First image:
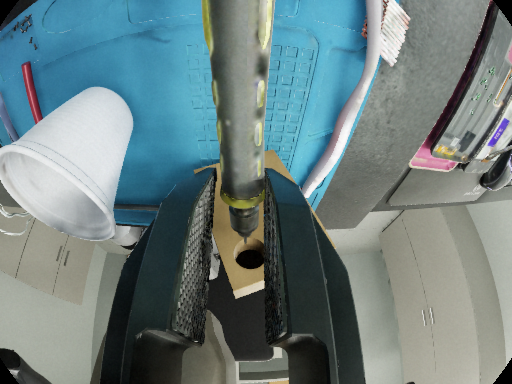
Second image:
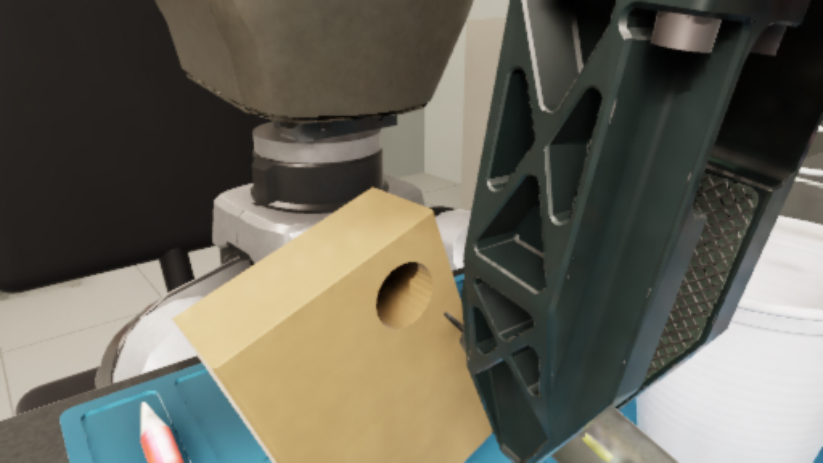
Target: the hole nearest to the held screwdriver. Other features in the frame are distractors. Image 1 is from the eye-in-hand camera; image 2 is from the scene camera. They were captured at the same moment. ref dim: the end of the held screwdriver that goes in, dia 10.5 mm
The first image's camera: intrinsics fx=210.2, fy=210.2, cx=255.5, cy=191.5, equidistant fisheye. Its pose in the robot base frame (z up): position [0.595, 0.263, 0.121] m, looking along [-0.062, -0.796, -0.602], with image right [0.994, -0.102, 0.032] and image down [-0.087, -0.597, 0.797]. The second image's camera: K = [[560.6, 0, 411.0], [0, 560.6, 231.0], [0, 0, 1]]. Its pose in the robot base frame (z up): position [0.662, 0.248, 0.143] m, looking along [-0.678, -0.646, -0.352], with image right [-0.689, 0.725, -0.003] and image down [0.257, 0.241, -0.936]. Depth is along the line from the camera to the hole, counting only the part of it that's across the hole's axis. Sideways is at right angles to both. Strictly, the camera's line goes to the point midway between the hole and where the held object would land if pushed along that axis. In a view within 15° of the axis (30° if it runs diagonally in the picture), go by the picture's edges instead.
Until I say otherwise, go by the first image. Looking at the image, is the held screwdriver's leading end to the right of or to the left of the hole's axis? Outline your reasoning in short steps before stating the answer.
Leading end at (245, 243), hole at (250, 253)
Gap along the axis ≈ 10.4 mm
Pushed straight in, it lands at (245, 252)
Its miss has a component of 4.8 px to the left
Scale that way ≈ 2.18 px/mm
Offset = 4.8 / 2.18 = 2.2 mm
=> Left
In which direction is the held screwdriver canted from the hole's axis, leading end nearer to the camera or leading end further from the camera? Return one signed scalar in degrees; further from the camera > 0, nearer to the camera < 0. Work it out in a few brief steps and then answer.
If it were straight, the held screwdriver would be seen about 23° from end-on
It's seen about 36° from end-on
Its rear end leans 36 - 23 = 13° further from the camera, so its leading end points nearer to the camera
=> -13
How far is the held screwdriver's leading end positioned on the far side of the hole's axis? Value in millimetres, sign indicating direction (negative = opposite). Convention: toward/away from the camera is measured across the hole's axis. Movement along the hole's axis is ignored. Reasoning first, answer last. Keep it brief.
The first image: leading end at (245, 243), hole at (250, 253)
The second image: leading end at (444, 313), hole at (405, 295)
Let g be the gap along the axis, d the offset away from the first image's camera, and s the offset to the right in the first image
s ≈ -2.2 mm
In the first image it looks 4.0 mm out along the axis: 0.35 g + 0.94 d + 0.03 s = 4.0
In the second image it looks 8.8 mm out along the axis: 0.71 g + 0.44 d - 0.55 s = 8.8
Solving: g = 10.4 mm, d = 0.4 mm
=> 0.4
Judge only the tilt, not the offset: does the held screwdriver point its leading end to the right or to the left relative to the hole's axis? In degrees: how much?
Right, 1°
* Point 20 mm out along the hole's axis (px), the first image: (251, 234)
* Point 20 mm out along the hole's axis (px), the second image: (469, 333)
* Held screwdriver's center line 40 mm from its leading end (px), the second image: (608, 453)
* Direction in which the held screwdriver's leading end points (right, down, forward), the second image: [-0.62, -0.48, 0.62]
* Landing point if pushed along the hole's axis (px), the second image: (413, 295)
